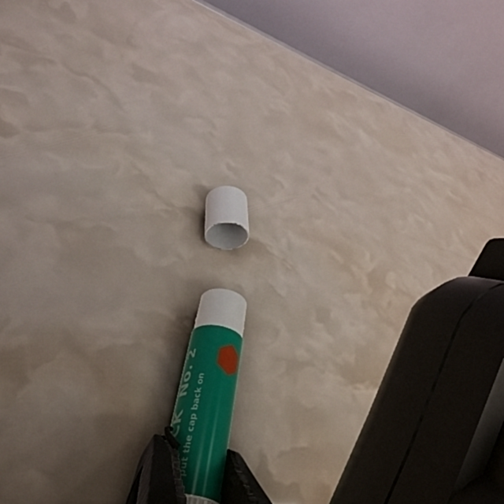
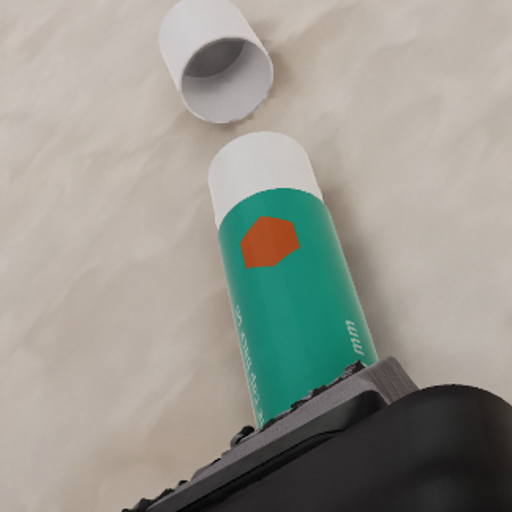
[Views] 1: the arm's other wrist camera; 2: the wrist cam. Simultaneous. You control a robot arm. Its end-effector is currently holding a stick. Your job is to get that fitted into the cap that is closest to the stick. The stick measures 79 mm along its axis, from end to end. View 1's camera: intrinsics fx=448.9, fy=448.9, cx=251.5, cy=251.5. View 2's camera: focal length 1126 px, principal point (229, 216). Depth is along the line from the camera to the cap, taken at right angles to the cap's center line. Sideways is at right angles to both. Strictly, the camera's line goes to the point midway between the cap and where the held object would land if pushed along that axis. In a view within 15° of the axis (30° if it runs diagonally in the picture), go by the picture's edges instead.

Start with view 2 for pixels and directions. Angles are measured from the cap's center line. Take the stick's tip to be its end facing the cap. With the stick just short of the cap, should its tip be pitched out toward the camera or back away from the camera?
Back away from the camera

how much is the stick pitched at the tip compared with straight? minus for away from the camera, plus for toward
+4.6°

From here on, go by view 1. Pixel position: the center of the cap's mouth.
(226, 236)

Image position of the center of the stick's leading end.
(223, 301)

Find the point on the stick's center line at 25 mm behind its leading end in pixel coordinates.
(213, 360)

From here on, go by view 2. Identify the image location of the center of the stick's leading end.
(258, 171)

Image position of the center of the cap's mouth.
(226, 80)

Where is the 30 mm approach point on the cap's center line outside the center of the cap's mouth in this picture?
(267, 155)

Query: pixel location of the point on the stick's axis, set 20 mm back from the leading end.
(279, 249)

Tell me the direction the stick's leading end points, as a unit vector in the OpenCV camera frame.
[-0.15, -0.66, 0.74]

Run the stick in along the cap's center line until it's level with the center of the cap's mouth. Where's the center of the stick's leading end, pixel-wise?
(212, 83)

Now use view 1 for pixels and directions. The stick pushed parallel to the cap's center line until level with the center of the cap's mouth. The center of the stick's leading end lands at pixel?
(223, 232)

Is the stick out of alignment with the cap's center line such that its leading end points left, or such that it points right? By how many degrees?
9.2 deg right

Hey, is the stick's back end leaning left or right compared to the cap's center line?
left
